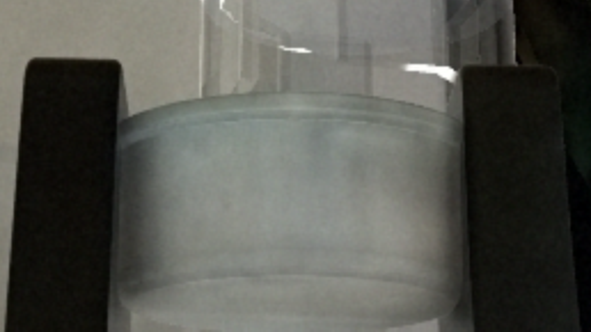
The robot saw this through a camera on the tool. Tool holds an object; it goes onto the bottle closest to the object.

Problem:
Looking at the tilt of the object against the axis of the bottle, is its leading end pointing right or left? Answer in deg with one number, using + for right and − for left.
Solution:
-1
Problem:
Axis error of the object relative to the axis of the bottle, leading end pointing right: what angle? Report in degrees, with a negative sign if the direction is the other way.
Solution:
-1
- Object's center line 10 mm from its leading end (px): (290, 275)
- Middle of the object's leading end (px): (289, 146)
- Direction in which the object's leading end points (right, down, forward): [0.01, -0.92, 0.40]
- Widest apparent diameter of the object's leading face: 378 px
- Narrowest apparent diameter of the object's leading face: 103 px
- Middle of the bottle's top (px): (357, 104)
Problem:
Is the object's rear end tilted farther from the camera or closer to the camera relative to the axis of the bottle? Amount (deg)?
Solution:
1° farther
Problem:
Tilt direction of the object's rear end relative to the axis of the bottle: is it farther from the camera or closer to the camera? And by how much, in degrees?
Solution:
1° farther
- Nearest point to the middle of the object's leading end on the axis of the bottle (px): (357, 153)
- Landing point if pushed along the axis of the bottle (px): (289, 96)
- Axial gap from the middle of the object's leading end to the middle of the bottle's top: 4.1 mm
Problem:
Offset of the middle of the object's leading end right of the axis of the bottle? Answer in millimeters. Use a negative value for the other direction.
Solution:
-5.3
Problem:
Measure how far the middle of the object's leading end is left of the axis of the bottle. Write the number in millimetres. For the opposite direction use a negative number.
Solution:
5.3
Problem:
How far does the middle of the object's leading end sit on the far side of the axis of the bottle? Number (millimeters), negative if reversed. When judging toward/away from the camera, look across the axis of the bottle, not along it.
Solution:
-1.9
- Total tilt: 1°
